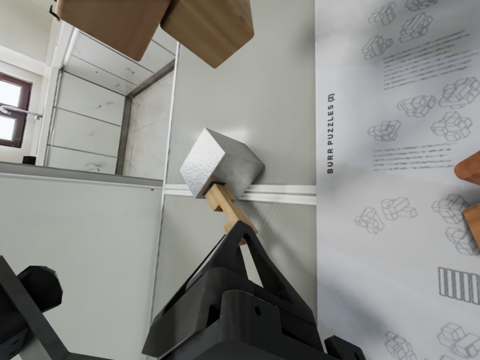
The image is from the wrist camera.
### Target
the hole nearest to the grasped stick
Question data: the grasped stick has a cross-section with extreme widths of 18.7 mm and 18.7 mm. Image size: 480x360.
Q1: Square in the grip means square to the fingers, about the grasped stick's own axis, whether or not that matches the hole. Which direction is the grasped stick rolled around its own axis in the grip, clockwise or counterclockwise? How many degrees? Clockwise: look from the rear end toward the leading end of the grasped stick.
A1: Clockwise, 6°

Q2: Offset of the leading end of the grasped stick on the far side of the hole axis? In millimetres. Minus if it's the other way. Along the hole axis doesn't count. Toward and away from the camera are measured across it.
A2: 0.5

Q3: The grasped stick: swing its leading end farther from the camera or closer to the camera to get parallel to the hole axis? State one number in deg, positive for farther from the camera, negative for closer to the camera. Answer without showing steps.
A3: 0

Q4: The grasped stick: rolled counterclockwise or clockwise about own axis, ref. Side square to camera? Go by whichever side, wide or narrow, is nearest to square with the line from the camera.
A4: Counterclockwise

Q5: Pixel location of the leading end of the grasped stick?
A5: [215, 190]

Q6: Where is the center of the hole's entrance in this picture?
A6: [214, 189]

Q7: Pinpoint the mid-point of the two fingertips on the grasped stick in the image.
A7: [237, 231]

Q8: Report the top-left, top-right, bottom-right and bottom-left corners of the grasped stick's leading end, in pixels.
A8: [214, 182], [226, 185], [216, 197], [203, 196]

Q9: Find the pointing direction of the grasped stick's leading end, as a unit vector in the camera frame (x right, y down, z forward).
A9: [-0.52, -0.66, 0.53]

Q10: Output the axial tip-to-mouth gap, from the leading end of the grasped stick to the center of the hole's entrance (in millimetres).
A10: 2.2 mm

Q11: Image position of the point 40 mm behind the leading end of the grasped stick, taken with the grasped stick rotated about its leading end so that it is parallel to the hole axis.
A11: [233, 220]

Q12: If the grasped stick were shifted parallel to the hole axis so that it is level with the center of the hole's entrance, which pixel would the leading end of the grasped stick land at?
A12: [214, 189]
